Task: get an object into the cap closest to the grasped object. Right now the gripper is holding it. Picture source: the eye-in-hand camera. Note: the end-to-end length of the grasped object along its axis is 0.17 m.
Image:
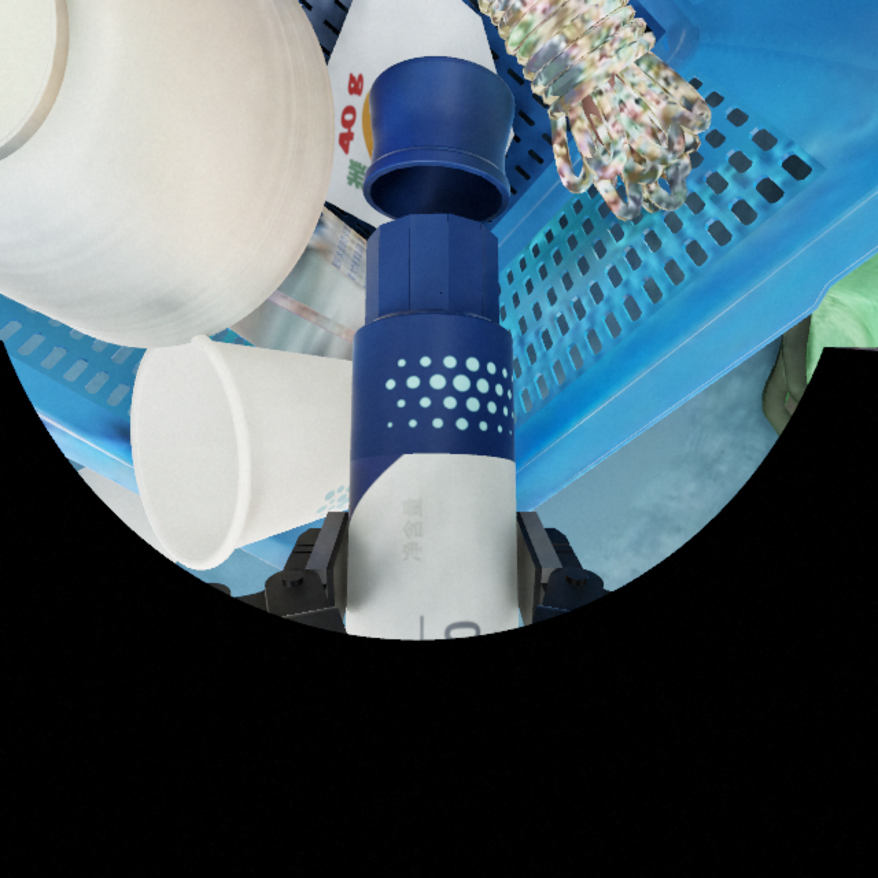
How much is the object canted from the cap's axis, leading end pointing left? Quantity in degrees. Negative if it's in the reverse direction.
3

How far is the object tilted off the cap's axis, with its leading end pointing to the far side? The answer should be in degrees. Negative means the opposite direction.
7

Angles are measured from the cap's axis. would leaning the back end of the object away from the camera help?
yes

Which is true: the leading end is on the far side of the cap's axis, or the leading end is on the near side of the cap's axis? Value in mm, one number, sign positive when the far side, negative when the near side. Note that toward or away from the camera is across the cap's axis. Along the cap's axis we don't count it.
-5

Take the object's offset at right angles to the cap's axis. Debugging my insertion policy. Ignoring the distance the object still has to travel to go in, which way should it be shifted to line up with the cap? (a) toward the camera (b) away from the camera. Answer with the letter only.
b

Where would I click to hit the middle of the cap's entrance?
(436, 199)

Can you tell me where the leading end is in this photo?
(432, 247)

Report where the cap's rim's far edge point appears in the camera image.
(434, 226)

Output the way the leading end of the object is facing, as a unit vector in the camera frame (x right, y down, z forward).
[0.00, -0.99, 0.16]

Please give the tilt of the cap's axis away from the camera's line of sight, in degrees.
65

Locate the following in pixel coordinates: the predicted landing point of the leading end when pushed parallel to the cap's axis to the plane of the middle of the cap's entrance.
(436, 192)

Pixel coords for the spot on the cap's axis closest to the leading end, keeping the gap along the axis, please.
(432, 252)
